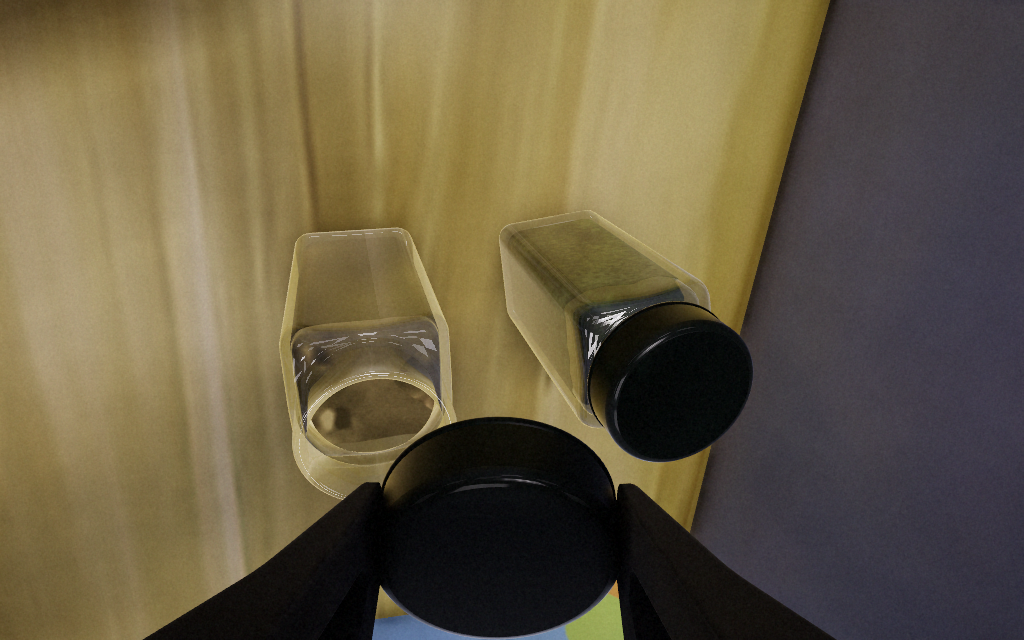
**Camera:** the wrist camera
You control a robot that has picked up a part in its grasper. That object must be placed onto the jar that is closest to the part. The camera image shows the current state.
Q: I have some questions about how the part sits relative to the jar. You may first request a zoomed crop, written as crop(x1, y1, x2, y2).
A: crop(150, 130, 660, 640)
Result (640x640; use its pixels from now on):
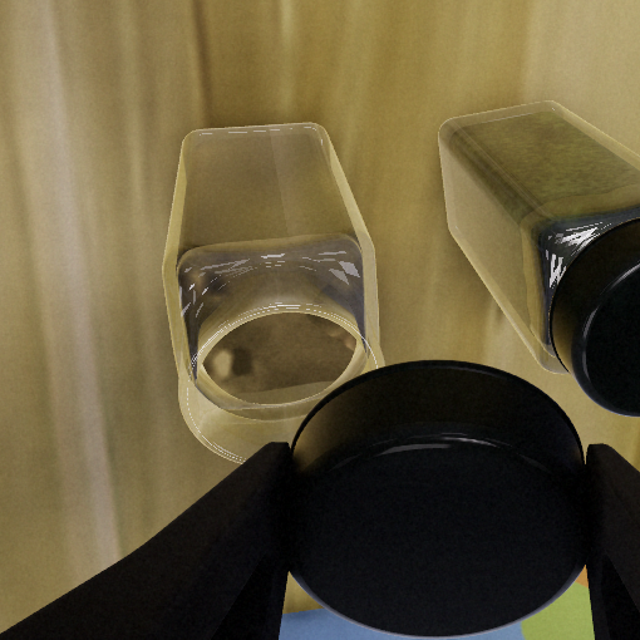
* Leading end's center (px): [437, 472]
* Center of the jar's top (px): [286, 389]
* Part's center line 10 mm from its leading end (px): [436, 528]
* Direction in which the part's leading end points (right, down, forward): [-0.02, -0.51, 0.86]
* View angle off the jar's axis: 35°
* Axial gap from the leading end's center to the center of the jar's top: 34.1 mm
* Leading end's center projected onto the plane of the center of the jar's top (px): [392, 349]
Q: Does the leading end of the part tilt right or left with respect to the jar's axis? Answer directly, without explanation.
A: Right
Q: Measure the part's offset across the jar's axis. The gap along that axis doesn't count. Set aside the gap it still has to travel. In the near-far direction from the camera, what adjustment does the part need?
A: Move it farther from the camera.
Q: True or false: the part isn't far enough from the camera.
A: True
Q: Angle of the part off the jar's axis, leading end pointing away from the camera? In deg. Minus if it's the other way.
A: -4
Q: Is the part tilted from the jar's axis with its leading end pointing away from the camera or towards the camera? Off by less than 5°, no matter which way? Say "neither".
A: neither
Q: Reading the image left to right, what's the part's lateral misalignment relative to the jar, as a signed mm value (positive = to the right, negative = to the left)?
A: +20.7 mm
